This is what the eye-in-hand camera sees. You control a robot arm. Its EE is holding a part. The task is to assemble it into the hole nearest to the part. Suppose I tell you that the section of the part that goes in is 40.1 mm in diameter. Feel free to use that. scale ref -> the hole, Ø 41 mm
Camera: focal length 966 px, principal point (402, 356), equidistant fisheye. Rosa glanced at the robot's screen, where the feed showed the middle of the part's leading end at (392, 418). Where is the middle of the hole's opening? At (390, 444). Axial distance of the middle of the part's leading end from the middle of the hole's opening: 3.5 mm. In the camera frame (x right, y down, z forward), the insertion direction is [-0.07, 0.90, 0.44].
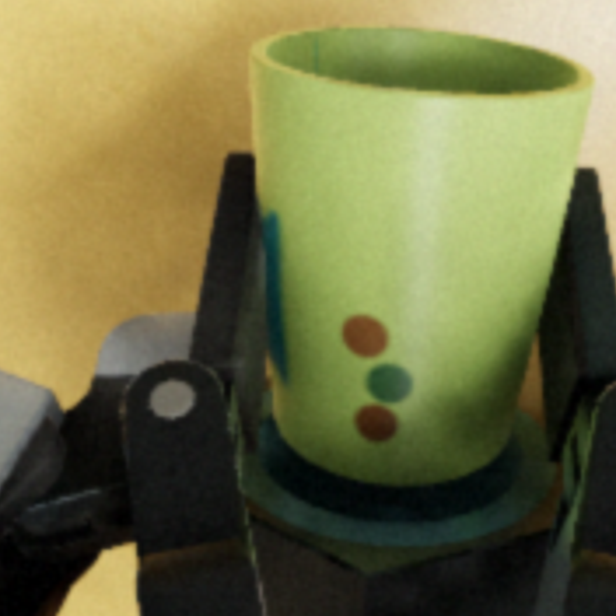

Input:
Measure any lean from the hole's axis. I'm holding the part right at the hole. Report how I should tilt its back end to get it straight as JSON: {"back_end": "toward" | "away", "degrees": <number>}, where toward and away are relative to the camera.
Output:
{"back_end": "away", "degrees": 3}

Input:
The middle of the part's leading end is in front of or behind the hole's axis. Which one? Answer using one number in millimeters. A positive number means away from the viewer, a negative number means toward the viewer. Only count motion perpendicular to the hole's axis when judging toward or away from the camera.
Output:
2
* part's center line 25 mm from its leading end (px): (405, 269)
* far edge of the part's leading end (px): (397, 361)
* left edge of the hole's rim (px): (257, 433)
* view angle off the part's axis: 57 degrees
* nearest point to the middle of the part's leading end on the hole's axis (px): (391, 425)
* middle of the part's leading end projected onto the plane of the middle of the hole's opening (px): (391, 438)
